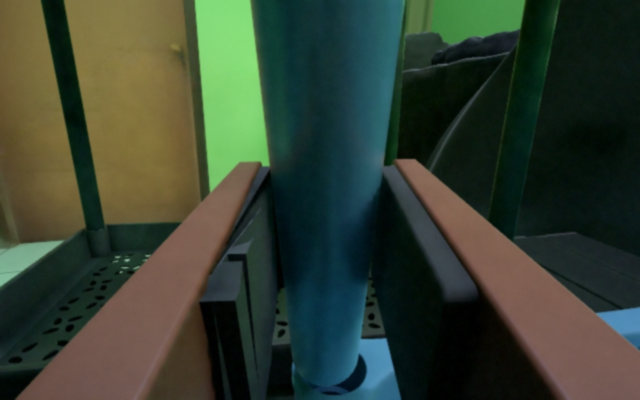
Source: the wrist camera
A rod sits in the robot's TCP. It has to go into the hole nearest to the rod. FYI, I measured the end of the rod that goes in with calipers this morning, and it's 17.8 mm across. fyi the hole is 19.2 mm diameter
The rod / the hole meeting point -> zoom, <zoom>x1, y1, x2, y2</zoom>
<zoom>110, 20, 490, 400</zoom>
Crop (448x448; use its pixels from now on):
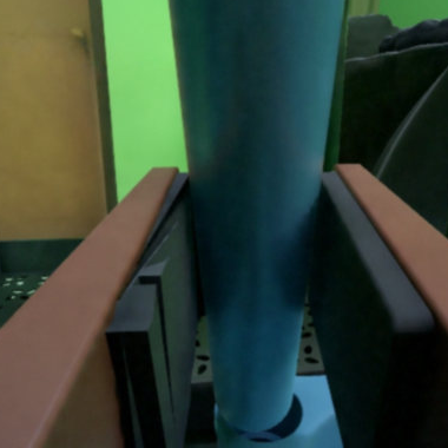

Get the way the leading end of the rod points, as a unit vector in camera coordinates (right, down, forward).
[0.00, 0.84, 0.55]

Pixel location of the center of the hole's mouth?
(262, 407)

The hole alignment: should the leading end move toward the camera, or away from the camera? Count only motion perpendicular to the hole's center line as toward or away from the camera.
away

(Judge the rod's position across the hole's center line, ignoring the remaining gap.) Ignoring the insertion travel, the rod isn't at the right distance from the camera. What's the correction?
Move it farther from the camera.

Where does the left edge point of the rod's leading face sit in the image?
(215, 393)

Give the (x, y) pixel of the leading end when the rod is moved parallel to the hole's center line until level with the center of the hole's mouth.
(252, 420)

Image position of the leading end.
(253, 395)

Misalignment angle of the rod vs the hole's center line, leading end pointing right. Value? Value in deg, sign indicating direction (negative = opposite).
0

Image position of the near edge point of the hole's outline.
(261, 441)

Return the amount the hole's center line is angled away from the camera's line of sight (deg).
47°

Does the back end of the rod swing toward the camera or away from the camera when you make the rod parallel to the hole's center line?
away

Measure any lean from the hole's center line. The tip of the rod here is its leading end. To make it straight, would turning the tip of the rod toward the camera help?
Yes

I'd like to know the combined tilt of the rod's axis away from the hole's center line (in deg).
17°
